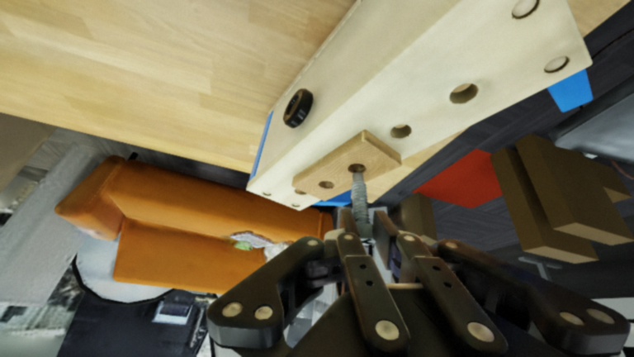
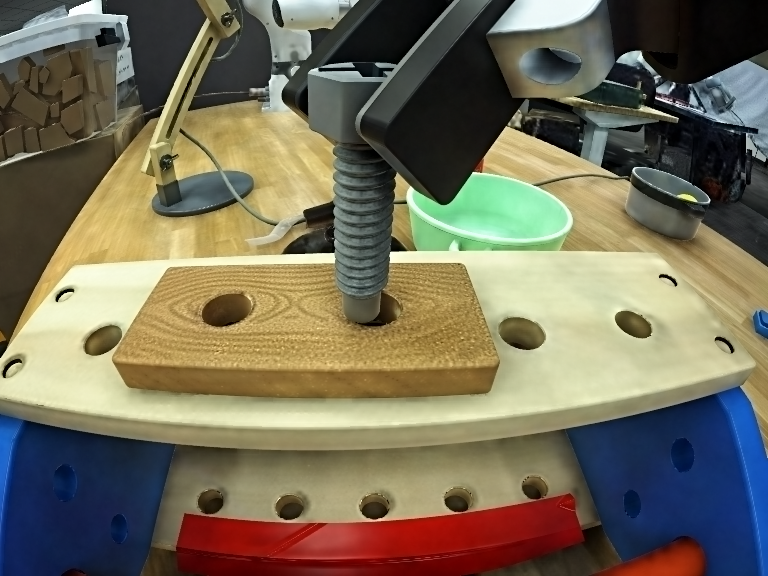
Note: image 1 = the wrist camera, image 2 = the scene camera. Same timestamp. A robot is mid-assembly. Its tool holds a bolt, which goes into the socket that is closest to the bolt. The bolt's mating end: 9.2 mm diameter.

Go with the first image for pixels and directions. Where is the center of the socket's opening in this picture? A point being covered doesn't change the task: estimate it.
[356, 168]

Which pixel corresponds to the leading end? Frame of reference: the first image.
[357, 174]

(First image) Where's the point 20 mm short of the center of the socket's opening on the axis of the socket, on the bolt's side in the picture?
[356, 191]

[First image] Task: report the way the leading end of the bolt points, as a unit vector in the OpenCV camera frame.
[0.02, -0.87, 0.50]

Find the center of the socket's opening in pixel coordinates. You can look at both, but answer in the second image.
[373, 306]

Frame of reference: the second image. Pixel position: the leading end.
[361, 310]

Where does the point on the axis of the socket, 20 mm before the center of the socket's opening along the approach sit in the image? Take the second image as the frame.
[373, 232]

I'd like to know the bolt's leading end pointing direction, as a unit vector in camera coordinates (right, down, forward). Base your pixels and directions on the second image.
[-0.05, 0.76, 0.65]

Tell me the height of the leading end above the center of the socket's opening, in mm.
2.0 mm

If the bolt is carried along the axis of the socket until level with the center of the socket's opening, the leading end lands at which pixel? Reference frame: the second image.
[361, 317]

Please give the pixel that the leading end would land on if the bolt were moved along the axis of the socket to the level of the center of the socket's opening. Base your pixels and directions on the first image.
[357, 172]

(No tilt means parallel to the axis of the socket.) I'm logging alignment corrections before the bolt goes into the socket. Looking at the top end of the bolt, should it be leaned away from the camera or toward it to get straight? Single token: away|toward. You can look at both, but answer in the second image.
away

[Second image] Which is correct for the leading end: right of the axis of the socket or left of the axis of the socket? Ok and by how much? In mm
Left, 2.9 mm

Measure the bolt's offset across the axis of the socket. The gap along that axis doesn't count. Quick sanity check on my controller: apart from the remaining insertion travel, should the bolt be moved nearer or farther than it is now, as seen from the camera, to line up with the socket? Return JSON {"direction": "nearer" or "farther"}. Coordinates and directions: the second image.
{"direction": "farther"}

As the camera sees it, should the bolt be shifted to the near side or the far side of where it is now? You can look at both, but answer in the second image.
the far side

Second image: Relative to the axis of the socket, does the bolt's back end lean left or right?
Right

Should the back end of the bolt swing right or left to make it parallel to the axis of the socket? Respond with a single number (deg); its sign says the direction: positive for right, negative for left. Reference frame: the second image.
-2

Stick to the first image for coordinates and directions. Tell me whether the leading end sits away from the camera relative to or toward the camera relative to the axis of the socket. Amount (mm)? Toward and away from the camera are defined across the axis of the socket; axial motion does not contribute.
Away, 4.9 mm
